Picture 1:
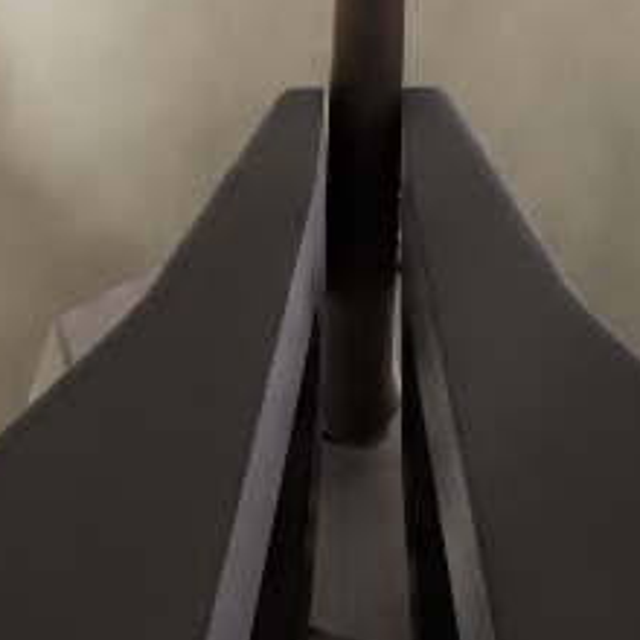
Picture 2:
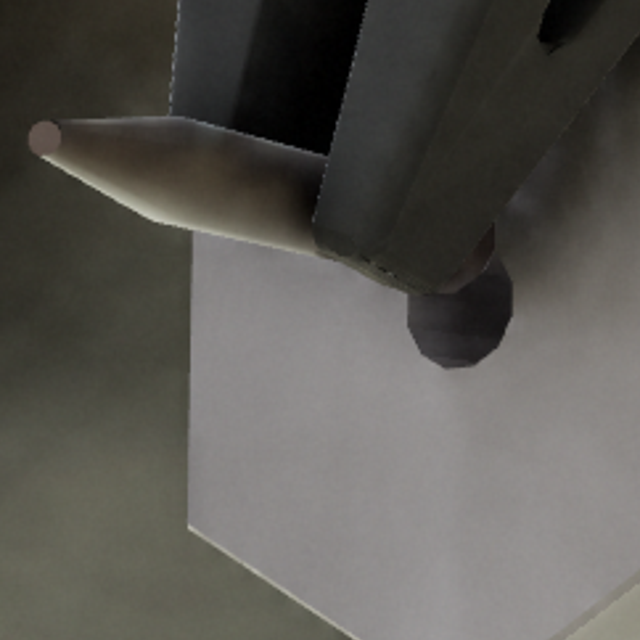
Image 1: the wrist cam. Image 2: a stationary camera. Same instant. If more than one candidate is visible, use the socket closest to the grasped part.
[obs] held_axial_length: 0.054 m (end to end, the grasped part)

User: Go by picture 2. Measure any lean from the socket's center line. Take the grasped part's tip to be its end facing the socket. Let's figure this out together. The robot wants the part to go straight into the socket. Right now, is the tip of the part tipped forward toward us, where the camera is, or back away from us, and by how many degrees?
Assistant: Back away from us, 16 degrees.
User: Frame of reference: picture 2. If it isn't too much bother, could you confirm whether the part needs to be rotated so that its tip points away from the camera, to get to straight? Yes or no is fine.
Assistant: No
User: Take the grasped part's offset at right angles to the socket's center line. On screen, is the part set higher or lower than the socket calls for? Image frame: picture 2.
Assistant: higher
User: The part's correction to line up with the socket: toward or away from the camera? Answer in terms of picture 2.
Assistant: Away
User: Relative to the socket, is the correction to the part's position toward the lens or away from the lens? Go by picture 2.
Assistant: Away from the lens
